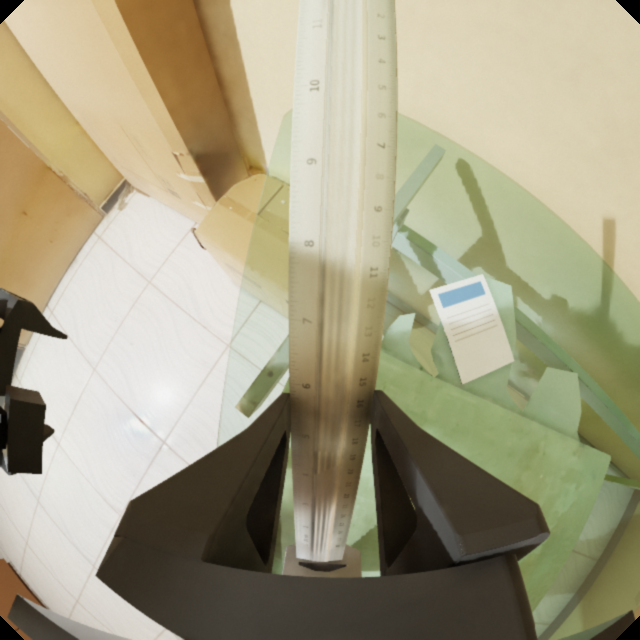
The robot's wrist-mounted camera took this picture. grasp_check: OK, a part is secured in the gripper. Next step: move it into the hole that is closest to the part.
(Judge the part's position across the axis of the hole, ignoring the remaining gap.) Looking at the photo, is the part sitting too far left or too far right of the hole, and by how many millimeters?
Too far left, 3.1 mm

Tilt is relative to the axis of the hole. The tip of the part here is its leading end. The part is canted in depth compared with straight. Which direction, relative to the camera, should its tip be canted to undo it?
Toward the camera

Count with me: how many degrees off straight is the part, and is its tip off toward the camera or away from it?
2 degrees, away from the camera.
